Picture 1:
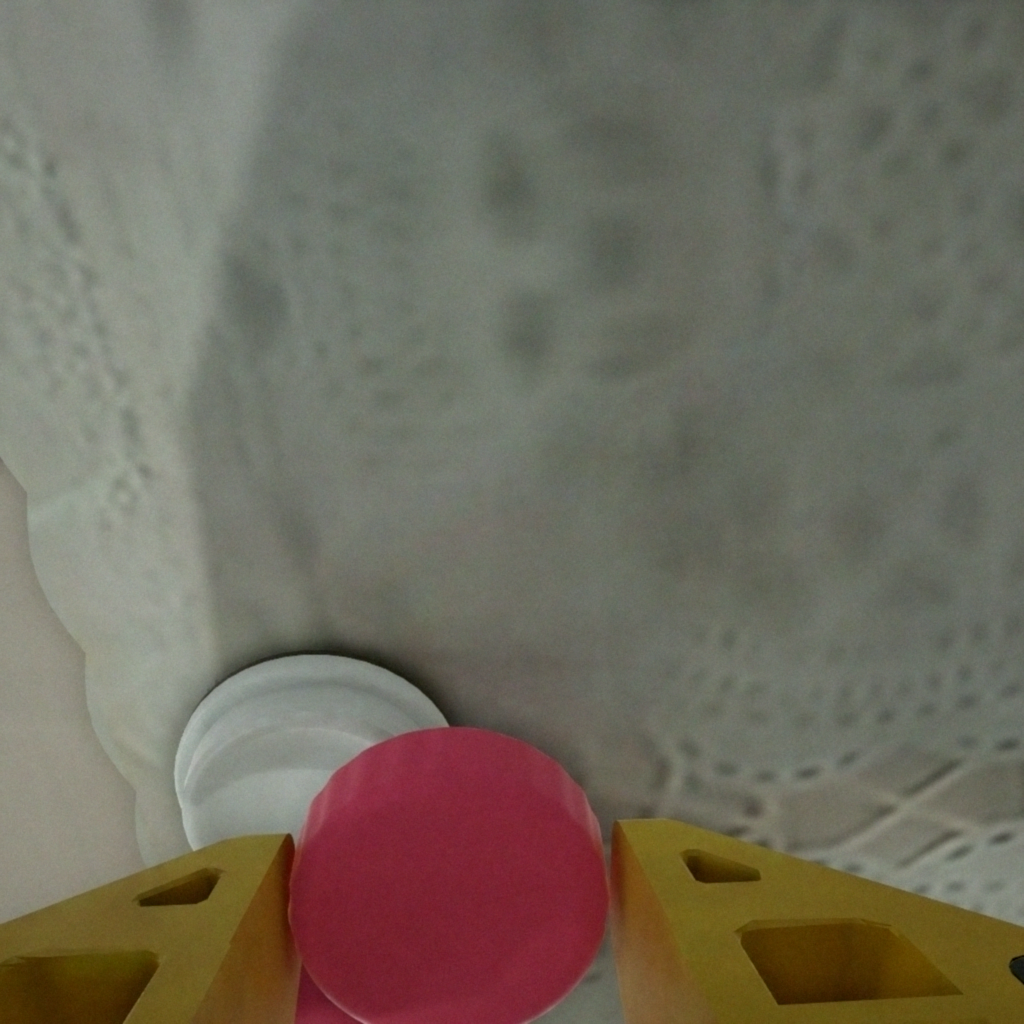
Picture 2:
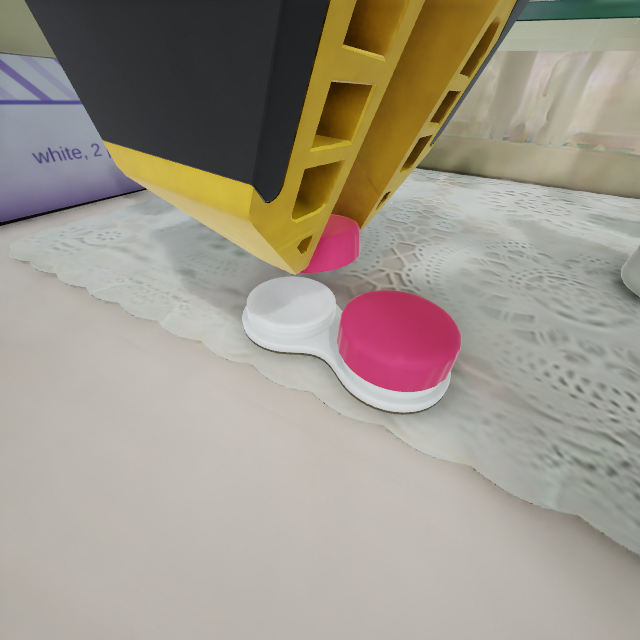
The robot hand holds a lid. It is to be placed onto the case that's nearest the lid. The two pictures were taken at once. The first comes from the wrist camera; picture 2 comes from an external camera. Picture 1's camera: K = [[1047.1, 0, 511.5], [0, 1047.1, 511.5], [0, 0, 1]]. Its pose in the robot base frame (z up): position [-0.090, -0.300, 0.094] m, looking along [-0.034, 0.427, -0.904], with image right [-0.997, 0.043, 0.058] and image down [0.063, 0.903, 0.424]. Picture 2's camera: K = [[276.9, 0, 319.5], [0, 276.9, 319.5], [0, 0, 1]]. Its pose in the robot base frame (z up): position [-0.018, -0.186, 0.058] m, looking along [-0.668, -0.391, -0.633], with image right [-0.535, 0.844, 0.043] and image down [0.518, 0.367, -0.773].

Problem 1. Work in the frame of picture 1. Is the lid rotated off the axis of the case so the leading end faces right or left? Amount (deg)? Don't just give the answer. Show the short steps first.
Leading end at [450, 859]
10 mm back along its center line: [450, 933]
If it were straight, that would be at [451, 945]
The difference has a component of 2.2 px left
At about 11.78 px/mm, that's 2.2 / 11.78 = 0.2 mm
Its tail end leans asin(0.2 / 10) = 1° that way, so its leading end points right
So: Right, 1°

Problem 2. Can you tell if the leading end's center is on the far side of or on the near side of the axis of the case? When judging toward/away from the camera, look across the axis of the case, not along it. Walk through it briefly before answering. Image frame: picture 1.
Picture 1: leading end at [450, 859], case at [312, 819]
Picture 2: leading end at [314, 253], case at [291, 298]
Let g be the gap along the axis, d the offset away from picture 1's camera, and s the offset to the right in picture 1
s ≈ 13.6 mm
In picture 1 it looks 2.1 mm out along the axis: 0.67 g + 0.74 d - 0.07 s = 2.1
In picture 2 it looks 14.0 mm out along the axis: 0.82 g - 0.42 d + 0.39 s = 14.0
Solving: g = 8.7 mm, d = -3.7 mm
So: Near side

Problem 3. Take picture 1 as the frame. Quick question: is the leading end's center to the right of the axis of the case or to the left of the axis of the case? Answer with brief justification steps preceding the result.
Leading end at [450, 859], case at [312, 819]
Gap along the axis ≈ 8.6 mm
Pushed straight on, it lands at [450, 798]
Its miss has a component of 135.3 px right
Scale that way ≈ 9.94 px/mm
Offset = 135.3 / 9.94 = 13.6 mm
So: Right

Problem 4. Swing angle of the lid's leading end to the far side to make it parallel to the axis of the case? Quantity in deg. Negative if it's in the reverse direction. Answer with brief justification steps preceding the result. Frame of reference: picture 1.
If it were straight, the lid would be seen about 43° from end-on
It's seen about 36° from end-on
Its tail end leans 43 - 36 = 7° to the near side, so its leading end points to the far side
So: -7

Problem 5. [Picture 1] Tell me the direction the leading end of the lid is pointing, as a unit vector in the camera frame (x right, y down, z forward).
[-0.05, -0.30, 0.95]

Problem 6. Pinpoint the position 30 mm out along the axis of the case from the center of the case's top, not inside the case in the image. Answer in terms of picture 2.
[288, 190]

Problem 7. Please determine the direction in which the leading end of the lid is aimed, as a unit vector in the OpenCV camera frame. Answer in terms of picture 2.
[0.07, 0.81, 0.58]

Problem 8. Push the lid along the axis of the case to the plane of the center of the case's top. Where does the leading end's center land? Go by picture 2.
[313, 277]

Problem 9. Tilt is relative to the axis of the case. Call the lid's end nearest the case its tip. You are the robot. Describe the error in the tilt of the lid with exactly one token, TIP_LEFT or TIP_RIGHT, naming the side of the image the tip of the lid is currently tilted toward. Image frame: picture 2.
TIP_RIGHT

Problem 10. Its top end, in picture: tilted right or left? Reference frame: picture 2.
left

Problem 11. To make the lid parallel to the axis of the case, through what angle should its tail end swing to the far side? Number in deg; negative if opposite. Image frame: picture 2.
-4

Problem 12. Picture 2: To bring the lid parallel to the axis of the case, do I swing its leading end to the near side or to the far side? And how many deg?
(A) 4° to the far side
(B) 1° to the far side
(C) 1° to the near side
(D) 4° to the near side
A
